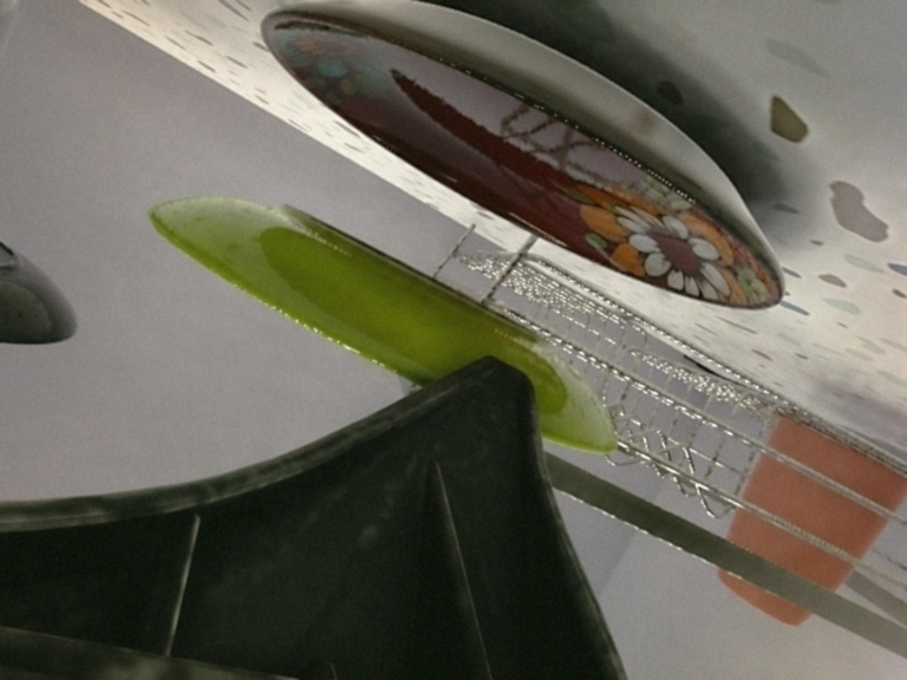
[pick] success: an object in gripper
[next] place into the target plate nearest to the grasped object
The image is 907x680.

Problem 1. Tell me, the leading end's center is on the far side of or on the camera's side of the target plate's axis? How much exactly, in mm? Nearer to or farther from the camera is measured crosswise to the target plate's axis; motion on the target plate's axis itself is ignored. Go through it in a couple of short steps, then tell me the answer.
Leading end at [420, 272], target plate at [513, 183]
Gap along the axis ≈ 36.0 mm
Pushed straight in, it lands at [475, 168]
Its miss has a component of 4.4 px away from the camera
Scale that way ≈ 0.59 px/mm
Offset = 4.4 / 0.59 = 7.5 mm
=> 7.5 mm to the far side
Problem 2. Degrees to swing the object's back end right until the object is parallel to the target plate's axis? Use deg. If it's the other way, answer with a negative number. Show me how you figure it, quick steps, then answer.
Leading end at [420, 272]
10 mm back along its center line: [405, 301]
If it were straight, that would be at [405, 301]
The difference has a component of 0.3 px right
At about 3.26 px/mm, that's 0.3 / 3.26 = 0.1 mm
Its back end leans asin(0.1 / 10) = 1° that way, so its leading end points left
=> -1
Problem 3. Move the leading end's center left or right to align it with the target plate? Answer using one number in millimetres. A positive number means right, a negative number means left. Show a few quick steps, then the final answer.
Leading end at [420, 272], target plate at [513, 183]
Gap along the axis ≈ 36.0 mm
Pushed straight in, it lands at [475, 168]
Its miss has a component of 41.5 px left
Scale that way ≈ 3.35 px/mm
Offset = 41.5 / 3.35 = 12.4 mm
=> 12.4
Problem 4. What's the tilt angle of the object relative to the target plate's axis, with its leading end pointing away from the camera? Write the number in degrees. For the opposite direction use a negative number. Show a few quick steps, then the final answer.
If it were straight, the object would be seen about 90° from end-on
It's seen about 91° from end-on
Its back end leans 91 - 90 = 1° away from the camera, so its leading end points towards the camera
=> -1
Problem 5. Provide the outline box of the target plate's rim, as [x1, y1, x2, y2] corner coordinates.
[271, 24, 769, 305]
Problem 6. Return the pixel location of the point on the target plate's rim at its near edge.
[559, 123]
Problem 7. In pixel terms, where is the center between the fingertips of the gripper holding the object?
[455, 365]
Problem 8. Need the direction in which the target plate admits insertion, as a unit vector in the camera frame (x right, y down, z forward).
[0.47, -0.88, -0.06]
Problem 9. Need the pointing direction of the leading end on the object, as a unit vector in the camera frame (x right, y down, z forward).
[0.46, -0.88, -0.08]
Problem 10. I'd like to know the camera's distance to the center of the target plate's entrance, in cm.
21.1 cm
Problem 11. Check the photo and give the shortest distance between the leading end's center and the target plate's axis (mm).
14.5
